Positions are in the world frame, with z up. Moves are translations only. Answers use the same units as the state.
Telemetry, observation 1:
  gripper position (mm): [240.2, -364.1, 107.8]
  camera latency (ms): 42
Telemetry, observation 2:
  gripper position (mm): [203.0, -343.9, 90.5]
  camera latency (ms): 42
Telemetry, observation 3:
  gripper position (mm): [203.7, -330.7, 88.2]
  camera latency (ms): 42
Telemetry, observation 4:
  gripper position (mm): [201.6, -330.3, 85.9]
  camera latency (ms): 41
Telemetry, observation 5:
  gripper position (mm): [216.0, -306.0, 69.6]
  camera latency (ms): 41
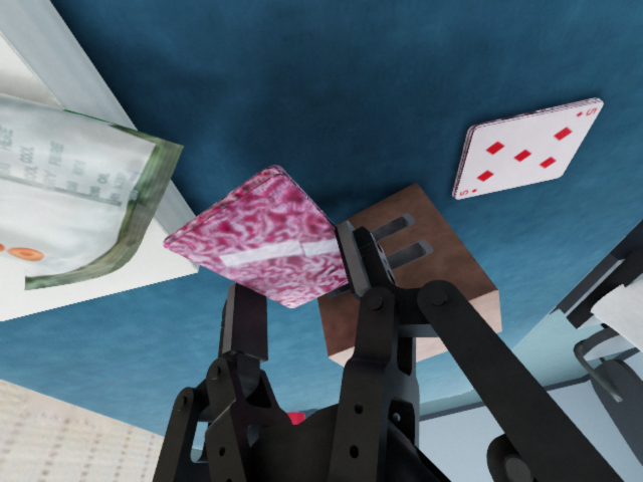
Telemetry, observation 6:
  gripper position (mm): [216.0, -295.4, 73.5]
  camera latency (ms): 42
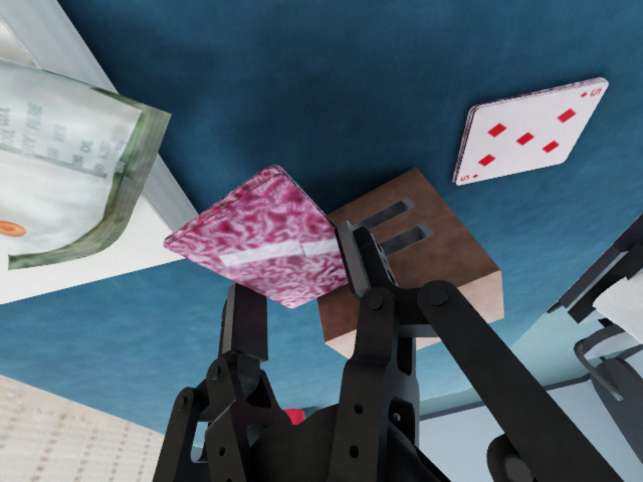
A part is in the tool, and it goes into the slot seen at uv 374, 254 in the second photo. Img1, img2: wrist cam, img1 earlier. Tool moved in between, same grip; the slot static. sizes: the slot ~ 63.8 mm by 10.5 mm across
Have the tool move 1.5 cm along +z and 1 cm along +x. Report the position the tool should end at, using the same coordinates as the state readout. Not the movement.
[226.0, -295.4, 88.5]
